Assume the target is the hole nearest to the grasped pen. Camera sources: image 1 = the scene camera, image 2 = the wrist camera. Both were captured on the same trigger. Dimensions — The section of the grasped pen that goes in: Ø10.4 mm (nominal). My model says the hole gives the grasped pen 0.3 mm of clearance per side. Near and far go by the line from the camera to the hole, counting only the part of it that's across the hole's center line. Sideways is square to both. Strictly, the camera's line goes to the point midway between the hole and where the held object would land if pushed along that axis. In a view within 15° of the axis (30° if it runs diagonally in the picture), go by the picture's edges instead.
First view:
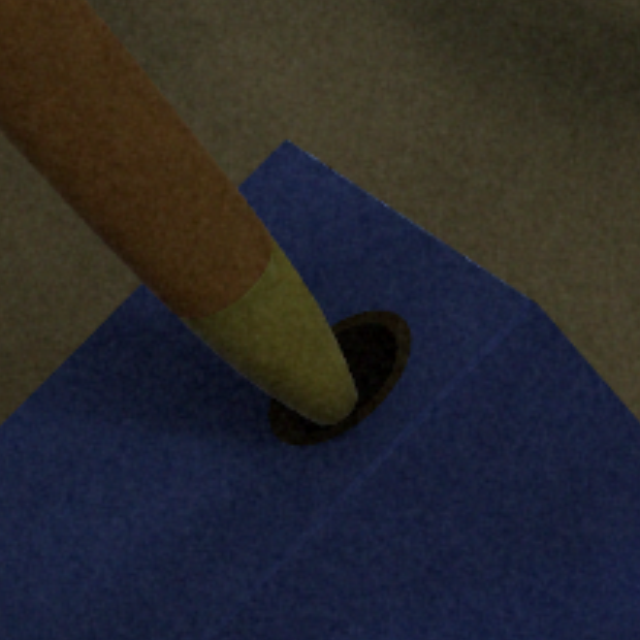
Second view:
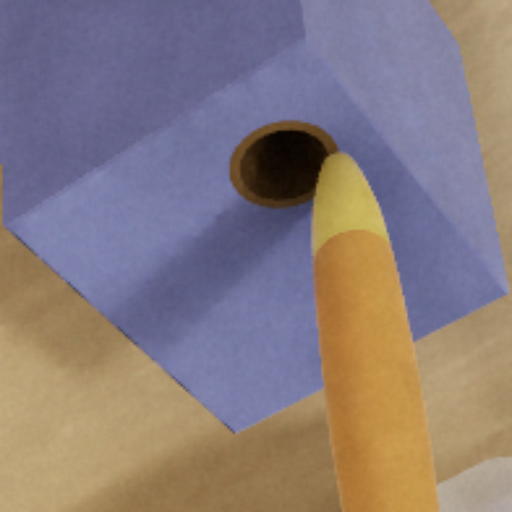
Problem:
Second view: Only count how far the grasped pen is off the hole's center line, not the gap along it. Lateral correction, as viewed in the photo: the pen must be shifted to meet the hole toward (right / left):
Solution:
Left
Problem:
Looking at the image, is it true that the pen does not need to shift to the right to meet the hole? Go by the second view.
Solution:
Yes
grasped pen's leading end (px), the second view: (338, 164)
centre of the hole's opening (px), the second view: (284, 165)
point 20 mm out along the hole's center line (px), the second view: (300, 287)
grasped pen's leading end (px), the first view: (337, 407)
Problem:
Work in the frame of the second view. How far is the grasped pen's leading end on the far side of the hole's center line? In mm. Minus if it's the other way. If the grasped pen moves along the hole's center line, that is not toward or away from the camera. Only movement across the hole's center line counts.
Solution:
-1
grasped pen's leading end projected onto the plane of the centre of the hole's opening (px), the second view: (336, 152)
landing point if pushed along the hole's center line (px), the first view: (353, 424)
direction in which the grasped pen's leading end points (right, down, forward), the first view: [0.49, 0.67, 0.57]
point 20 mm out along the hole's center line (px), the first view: (190, 216)
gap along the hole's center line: 2 mm
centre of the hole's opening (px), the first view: (339, 377)
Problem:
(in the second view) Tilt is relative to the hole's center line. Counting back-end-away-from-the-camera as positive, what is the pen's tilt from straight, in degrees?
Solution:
-2 degrees
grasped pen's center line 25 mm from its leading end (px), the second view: (360, 315)
